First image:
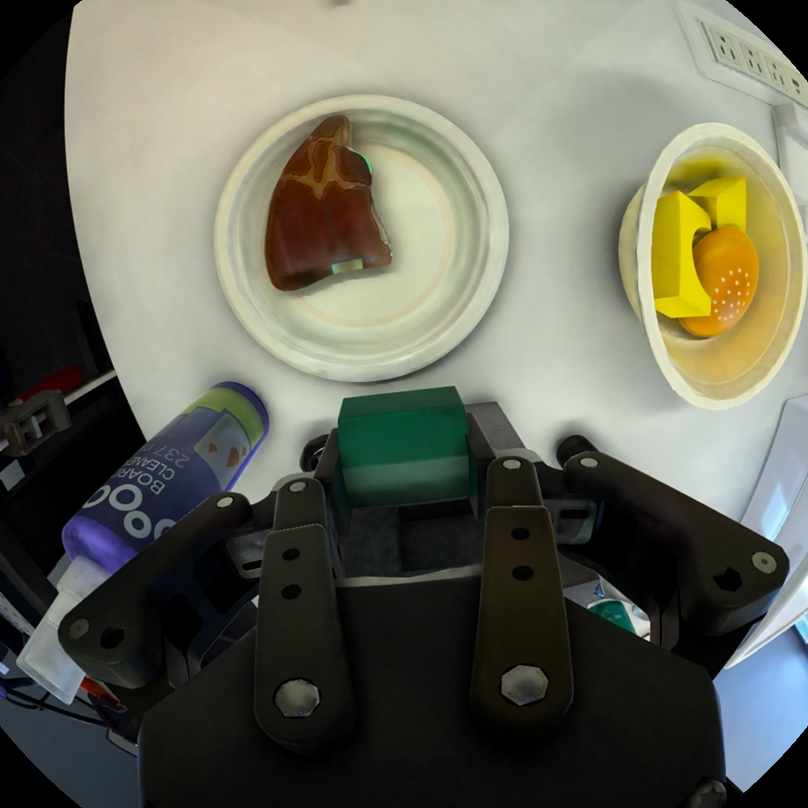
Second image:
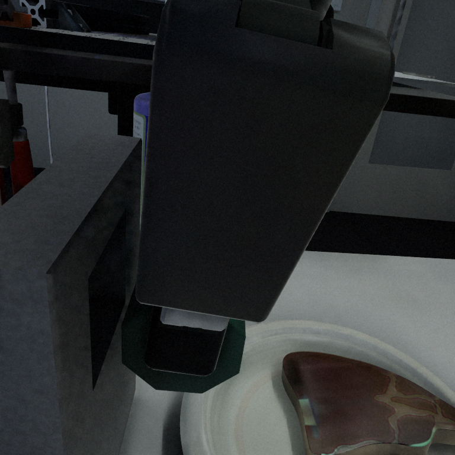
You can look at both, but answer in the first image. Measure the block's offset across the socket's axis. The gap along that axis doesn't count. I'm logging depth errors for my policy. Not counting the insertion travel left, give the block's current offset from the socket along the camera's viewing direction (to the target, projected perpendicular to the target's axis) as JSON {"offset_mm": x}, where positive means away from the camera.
{"offset_mm": 15}
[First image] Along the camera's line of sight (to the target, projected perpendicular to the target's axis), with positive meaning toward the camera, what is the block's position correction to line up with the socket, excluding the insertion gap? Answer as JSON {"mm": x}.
{"mm": 15}
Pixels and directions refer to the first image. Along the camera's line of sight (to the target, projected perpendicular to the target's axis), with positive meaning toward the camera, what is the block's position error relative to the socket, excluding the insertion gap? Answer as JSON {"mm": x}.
{"mm": -15}
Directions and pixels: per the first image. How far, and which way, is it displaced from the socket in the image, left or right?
15 mm left
